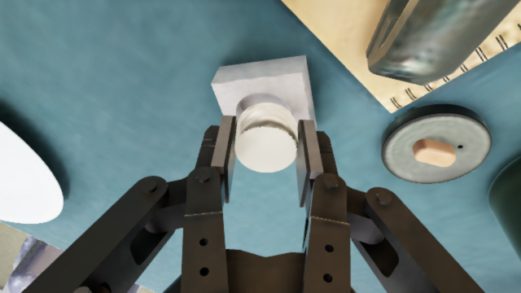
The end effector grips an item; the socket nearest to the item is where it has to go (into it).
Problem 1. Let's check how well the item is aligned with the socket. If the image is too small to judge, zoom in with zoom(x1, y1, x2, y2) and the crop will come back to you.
zoom(190, 30, 350, 190)
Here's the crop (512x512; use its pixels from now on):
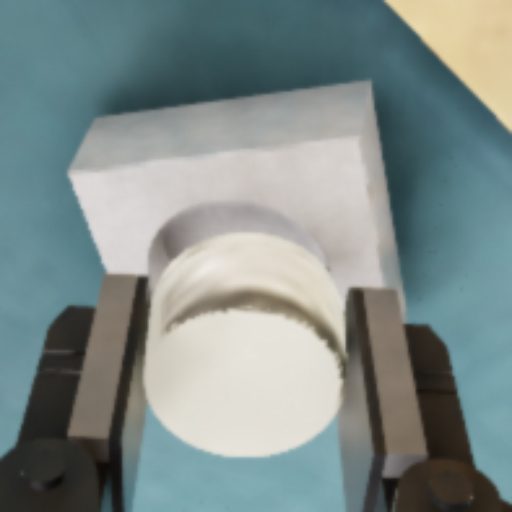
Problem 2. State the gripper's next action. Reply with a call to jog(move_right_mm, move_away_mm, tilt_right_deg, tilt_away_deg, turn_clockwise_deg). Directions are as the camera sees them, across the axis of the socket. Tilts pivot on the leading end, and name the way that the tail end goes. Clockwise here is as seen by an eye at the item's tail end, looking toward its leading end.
jog(-2.7, 8.7, -8, 5, 0)
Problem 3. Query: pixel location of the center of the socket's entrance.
[237, 278]
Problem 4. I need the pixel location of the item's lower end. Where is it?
[246, 310]
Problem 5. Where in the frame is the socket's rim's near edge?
[257, 204]
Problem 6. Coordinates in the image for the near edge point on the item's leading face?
[265, 232]
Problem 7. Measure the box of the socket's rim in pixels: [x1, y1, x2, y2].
[147, 200, 330, 348]
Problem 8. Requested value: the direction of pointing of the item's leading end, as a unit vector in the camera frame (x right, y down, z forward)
[0.02, -0.65, 0.76]
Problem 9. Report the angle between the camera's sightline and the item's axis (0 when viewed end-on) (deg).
37°
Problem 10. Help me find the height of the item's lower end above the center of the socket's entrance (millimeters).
17.5 mm
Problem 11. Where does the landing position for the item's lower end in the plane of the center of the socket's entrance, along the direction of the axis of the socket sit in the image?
[262, 245]
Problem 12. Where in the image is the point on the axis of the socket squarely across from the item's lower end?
[220, 344]
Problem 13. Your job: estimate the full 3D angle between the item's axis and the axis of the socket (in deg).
10°
